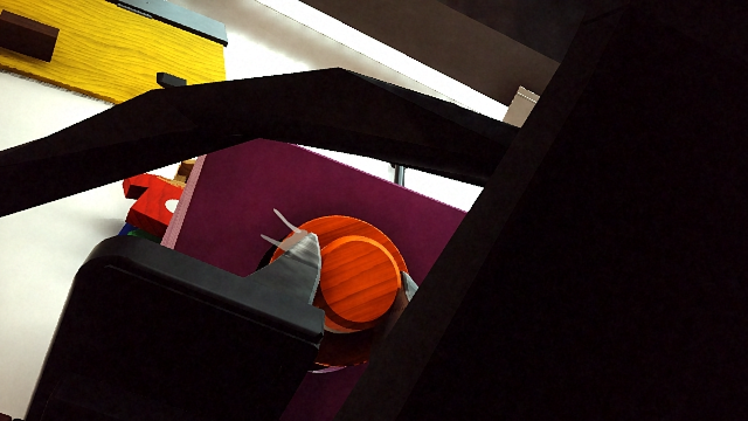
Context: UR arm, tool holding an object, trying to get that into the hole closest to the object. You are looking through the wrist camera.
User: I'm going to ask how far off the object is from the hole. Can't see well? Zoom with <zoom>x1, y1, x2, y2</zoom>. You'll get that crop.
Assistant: <zoom>180, 111, 490, 421</zoom>
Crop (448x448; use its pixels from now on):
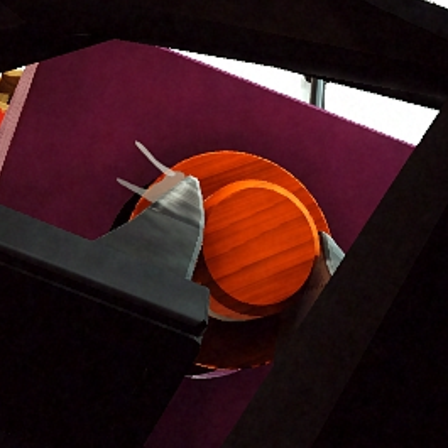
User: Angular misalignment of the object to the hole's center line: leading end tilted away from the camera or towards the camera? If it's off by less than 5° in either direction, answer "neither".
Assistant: neither
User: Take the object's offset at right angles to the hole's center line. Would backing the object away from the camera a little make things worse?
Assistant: Yes
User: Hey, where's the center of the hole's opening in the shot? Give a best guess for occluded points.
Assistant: (205, 270)
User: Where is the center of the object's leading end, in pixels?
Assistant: (228, 259)
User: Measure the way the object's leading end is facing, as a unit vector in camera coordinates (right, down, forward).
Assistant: [-0.34, 0.25, 0.91]
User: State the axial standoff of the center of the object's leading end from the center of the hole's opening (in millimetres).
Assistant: 10.1 mm
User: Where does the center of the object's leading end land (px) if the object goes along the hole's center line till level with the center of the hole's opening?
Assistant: (209, 263)
